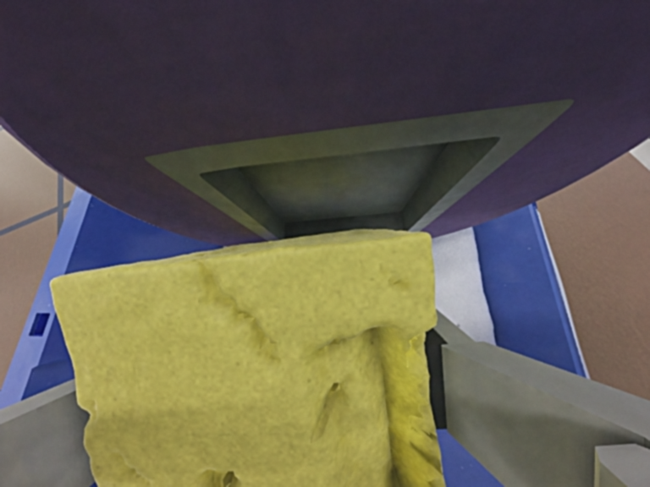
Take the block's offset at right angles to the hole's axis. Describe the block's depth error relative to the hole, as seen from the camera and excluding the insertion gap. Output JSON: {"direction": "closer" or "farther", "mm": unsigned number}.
{"direction": "closer", "mm": 11}

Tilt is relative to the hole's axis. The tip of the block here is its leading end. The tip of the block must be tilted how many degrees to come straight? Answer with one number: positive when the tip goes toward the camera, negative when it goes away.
-19°

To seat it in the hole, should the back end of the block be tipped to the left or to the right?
left

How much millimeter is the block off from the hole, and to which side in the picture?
21 mm to the left

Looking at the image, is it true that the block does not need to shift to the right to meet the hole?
No

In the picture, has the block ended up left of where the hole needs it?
Yes
